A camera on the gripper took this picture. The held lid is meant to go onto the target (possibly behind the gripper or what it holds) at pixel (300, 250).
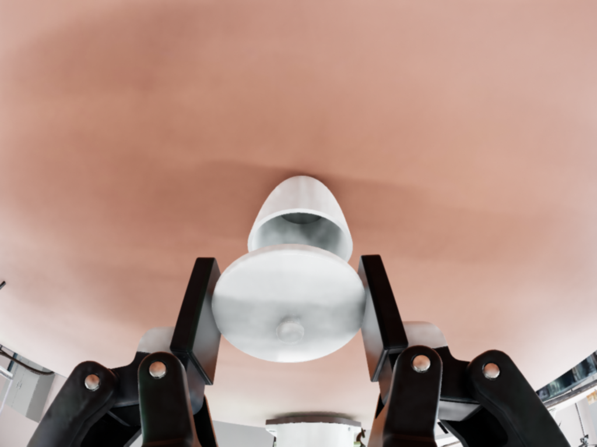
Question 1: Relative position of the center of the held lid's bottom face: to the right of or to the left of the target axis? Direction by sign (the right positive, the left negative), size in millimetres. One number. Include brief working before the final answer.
Leading end at (289, 308), target at (300, 250)
Gap along the axis ≈ 29.4 mm
Pushed straight on, it lands at (293, 246)
Its miss has a component of 7.3 px to the left
Scale that way ≈ 2.47 px/mm
Offset = 7.3 / 2.47 = 3.0 mm
Answer: -3.0
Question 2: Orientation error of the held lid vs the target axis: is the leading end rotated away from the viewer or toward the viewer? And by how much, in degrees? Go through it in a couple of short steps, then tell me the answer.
Leading end at (289, 308)
10 mm back along its center line: (290, 329)
If it were straight, that would be at (287, 334)
The difference has a component of 3.6 px toward the viewer
At about 1.46 px/mm, that's 3.6 / 1.46 = 2.5 mm
Its back end leans asin(2.5 / 10) = 14° that way, so its leading end points away from the viewer
Answer: away, 14 degrees
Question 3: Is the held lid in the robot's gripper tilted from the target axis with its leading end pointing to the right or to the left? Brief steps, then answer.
Leading end at (289, 308)
10 mm back along its center line: (290, 329)
If it were straight, that would be at (287, 334)
The difference has a component of 2.0 px to the right
At about 3.21 px/mm, that's 2.0 / 3.21 = 0.6 mm
Its back end leans asin(0.6 / 10) = 3° that way, so its leading end points to the left
Answer: left
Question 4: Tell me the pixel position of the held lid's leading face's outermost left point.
(214, 305)
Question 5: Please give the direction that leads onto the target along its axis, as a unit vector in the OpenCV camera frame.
[0.03, -0.65, 0.76]
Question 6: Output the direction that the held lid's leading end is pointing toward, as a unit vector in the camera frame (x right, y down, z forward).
[-0.04, -0.45, 0.89]
